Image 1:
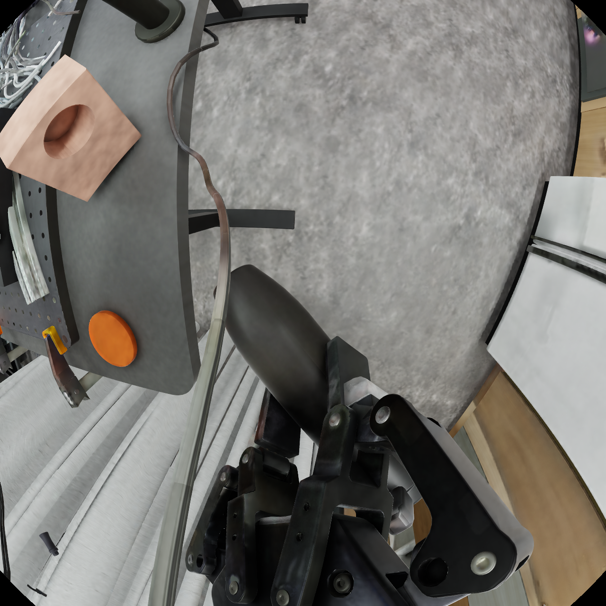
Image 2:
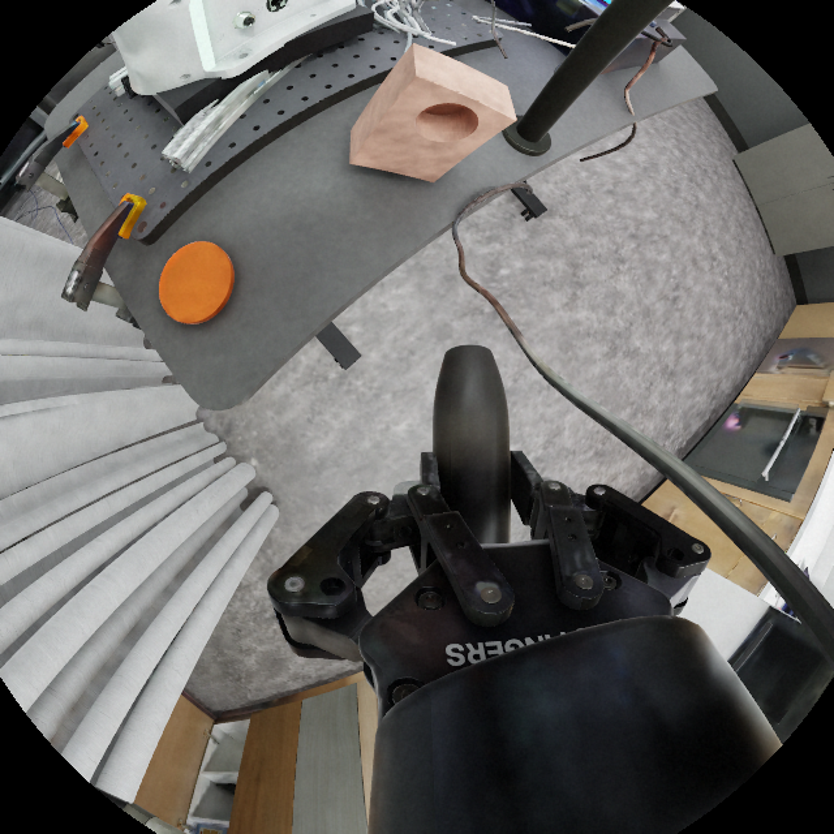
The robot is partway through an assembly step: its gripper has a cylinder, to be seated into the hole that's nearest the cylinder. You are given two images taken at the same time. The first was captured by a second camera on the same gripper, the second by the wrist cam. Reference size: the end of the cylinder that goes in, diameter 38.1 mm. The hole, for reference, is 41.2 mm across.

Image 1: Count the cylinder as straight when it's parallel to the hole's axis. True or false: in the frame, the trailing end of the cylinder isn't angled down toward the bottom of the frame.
False
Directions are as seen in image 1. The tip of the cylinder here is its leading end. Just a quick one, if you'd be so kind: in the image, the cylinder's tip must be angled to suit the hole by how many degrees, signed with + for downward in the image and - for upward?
+12°
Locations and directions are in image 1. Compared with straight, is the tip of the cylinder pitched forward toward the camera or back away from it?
The tip is pitched back away from the camera.
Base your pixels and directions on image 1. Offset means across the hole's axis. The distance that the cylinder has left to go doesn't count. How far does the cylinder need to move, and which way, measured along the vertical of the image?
1.7 mm toward the bottom
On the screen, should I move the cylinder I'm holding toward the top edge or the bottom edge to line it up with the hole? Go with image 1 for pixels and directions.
bottom
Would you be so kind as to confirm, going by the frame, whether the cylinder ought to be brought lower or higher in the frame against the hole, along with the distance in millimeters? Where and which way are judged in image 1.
Lower, 1.7 mm
